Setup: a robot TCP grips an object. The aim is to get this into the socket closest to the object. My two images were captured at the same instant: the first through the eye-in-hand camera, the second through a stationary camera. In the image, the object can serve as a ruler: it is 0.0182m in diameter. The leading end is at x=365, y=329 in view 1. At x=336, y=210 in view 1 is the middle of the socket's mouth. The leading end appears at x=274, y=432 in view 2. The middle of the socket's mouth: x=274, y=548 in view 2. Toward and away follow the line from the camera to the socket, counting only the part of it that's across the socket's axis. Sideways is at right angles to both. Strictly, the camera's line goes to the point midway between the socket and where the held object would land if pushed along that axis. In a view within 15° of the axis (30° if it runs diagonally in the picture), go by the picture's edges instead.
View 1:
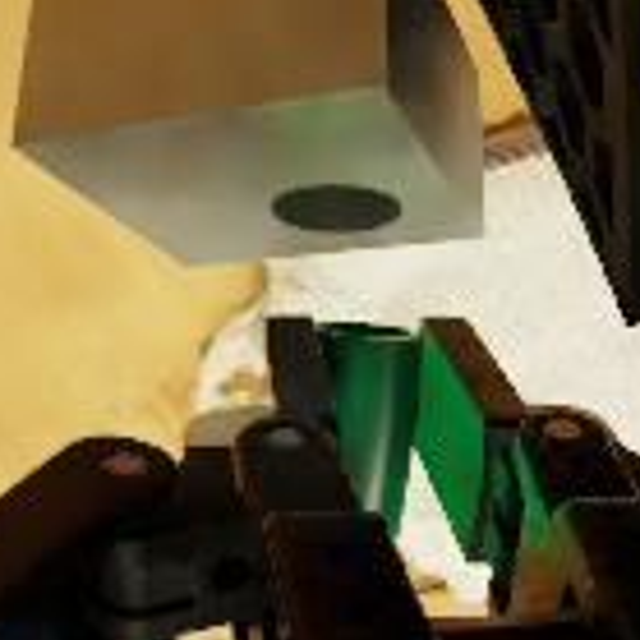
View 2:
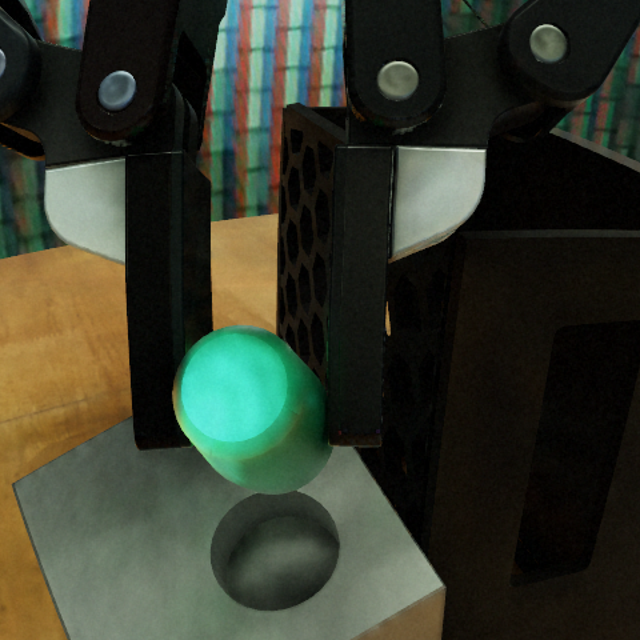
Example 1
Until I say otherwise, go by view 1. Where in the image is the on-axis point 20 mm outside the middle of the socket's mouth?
x=333, y=326
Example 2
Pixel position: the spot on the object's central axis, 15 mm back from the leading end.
x=357, y=425
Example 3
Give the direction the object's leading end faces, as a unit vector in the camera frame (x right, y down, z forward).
[0.07, -0.99, -0.08]
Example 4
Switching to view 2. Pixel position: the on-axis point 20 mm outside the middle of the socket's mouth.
x=250, y=495
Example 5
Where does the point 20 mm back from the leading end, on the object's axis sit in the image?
x=247, y=413
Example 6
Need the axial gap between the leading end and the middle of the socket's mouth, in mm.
22.7
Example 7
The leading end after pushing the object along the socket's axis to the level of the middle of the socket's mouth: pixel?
x=296, y=500
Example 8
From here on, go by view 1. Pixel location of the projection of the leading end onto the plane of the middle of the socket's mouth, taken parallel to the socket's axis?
x=367, y=192
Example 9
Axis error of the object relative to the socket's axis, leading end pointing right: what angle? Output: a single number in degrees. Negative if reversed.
4
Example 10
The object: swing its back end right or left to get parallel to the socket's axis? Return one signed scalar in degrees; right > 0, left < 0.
4
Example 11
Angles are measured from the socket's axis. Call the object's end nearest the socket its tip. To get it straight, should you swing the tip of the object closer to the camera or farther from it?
farther
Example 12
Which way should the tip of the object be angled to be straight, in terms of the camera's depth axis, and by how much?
Away from the camera, 23°
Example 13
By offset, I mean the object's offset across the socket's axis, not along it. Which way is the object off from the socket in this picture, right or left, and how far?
Right, 5.0 mm
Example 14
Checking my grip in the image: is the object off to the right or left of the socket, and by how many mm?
Right, 5.0 mm
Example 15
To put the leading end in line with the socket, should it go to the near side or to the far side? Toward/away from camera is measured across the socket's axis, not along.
Far side
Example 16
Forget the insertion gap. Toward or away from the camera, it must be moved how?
Away from the camera
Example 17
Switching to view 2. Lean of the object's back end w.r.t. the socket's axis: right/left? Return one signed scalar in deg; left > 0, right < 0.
8
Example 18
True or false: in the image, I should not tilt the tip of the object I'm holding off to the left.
False
